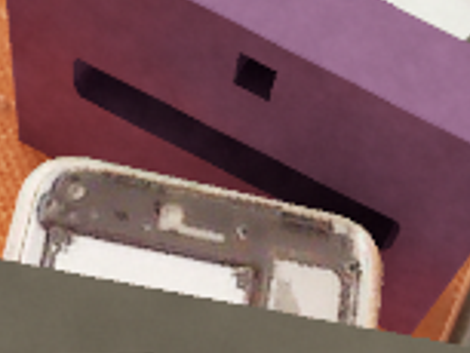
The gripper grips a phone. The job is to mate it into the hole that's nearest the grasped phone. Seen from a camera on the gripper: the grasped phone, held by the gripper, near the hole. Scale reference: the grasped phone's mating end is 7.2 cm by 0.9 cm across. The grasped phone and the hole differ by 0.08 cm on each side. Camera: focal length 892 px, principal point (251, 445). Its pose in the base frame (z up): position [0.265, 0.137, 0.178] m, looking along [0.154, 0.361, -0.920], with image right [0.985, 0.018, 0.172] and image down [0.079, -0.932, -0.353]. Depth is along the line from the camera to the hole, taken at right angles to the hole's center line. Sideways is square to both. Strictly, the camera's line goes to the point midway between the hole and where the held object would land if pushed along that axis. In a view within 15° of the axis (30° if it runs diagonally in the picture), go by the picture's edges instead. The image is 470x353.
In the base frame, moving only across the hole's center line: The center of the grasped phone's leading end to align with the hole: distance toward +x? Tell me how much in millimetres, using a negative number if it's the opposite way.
0.3

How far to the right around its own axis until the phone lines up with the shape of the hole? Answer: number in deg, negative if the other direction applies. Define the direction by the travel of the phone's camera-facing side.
-1

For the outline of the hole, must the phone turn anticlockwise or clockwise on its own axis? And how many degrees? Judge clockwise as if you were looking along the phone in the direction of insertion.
Anticlockwise, 1 degree

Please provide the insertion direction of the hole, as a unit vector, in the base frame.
[0.41, 0.91, 0.00]

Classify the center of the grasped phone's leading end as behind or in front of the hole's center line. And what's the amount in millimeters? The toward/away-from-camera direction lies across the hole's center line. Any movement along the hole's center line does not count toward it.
Behind, 2.1 mm

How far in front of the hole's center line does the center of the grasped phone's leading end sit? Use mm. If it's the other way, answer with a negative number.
-2.1

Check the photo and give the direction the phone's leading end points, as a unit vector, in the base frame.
[0.10, 0.99, 0.06]

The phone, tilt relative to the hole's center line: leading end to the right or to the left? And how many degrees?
Left, 18 degrees

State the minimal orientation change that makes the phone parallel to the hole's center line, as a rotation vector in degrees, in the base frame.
[-3, 1, -18]
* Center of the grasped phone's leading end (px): (211, 195)
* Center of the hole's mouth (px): (234, 157)
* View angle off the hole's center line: 52 degrees
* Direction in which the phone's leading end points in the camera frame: [0.13, -0.94, 0.32]
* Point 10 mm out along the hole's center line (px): (212, 192)
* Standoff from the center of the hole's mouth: 9.2 mm
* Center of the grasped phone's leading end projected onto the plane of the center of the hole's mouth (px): (231, 163)
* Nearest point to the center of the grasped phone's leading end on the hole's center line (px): (214, 189)
